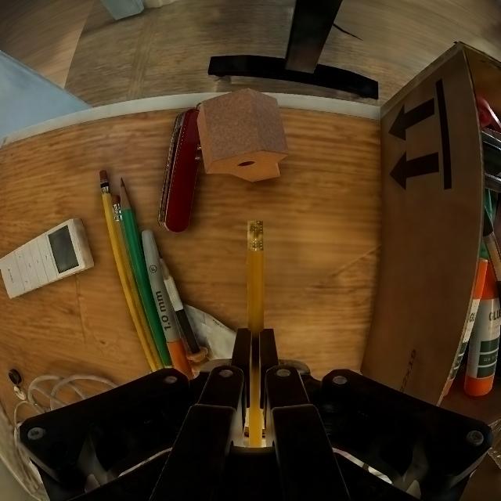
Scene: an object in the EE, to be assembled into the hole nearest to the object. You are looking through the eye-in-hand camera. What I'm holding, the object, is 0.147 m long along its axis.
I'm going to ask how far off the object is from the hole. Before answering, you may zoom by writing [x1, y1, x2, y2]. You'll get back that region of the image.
[170, 140, 350, 320]
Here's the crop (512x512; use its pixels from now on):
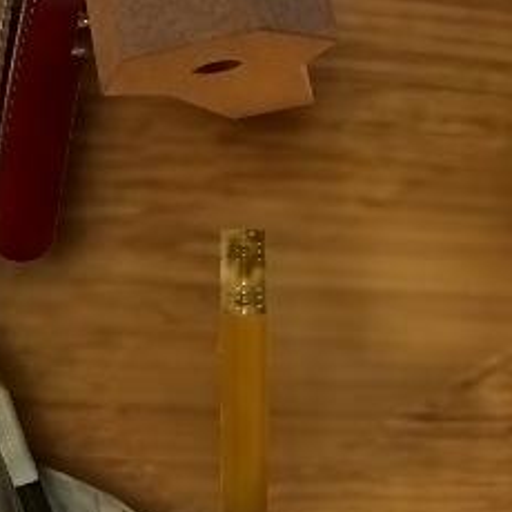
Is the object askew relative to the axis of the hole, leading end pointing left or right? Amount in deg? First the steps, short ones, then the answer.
Leading end at (244, 229)
30 mm back along its center line: (244, 414)
If it were straight, that would be at (276, 410)
The difference has a component of 31.9 px left
At about 6.09 px/mm, that's 31.9 / 6.09 = 5.2 mm
Its rear end leans asin(5.2 / 30) = 10° that way, so its leading end points right
Final answer: right, 10°
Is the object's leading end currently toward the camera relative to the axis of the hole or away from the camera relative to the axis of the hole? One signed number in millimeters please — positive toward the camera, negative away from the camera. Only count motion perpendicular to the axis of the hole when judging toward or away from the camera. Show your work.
Leading end at (244, 229), hole at (217, 67)
Gap along the axis ≈ 27.7 mm
Pushed straight in, it lands at (212, 62)
Its miss has a component of 5.7 px toward the camera
Scale that way ≈ 1.3 px/mm
Offset = 5.7 / 1.3 = 4.4 mm
Final answer: 4.4
